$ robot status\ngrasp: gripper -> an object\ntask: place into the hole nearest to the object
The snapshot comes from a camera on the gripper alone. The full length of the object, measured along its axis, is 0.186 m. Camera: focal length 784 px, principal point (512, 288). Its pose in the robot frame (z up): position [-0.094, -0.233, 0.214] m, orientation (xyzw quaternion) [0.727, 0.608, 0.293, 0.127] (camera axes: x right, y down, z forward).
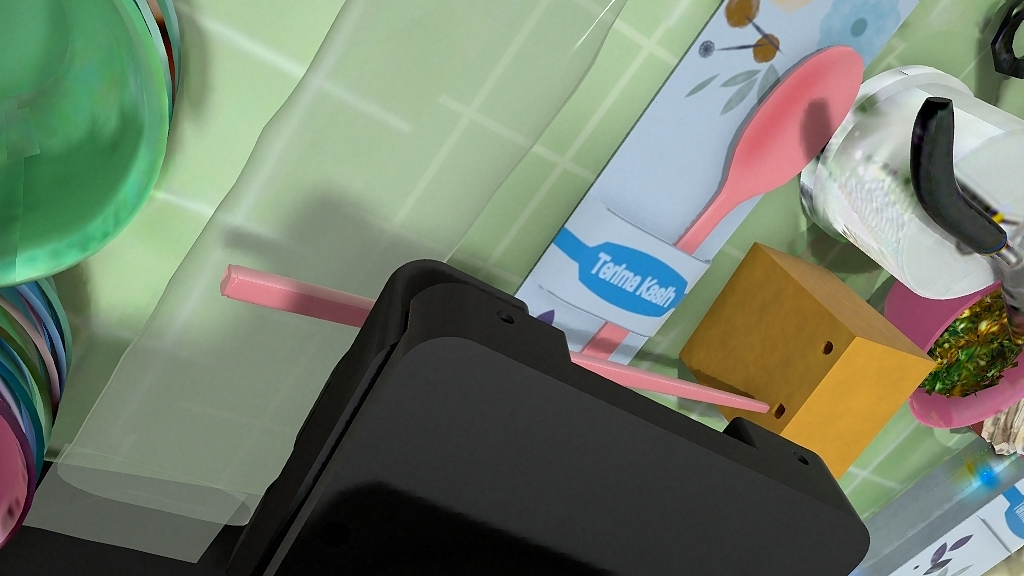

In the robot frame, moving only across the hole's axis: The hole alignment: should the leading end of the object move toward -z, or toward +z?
+z

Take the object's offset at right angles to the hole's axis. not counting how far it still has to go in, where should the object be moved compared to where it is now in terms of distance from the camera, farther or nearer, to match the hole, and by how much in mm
nearer, 3.5 mm

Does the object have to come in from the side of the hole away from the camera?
Yes

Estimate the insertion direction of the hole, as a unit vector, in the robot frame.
[0.54, 0.84, 0.00]

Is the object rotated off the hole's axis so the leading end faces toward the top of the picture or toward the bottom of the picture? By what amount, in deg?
0 degrees

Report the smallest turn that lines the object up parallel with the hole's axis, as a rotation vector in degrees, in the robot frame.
[6, -4, 4]

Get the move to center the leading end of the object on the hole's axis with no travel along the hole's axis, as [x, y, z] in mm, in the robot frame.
[-1.6, 1.0, 2.9]

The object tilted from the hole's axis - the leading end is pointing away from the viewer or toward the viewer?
Away

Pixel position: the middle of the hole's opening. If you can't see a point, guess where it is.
(778, 410)

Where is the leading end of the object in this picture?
(765, 407)

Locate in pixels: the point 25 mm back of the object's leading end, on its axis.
(718, 396)

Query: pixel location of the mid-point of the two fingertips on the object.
(464, 334)

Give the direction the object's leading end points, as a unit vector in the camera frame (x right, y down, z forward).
[0.79, 0.23, 0.57]

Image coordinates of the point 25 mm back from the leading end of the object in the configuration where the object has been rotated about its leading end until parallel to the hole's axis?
(711, 394)

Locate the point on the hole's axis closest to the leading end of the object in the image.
(772, 409)

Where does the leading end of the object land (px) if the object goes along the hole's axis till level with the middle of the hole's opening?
(770, 409)
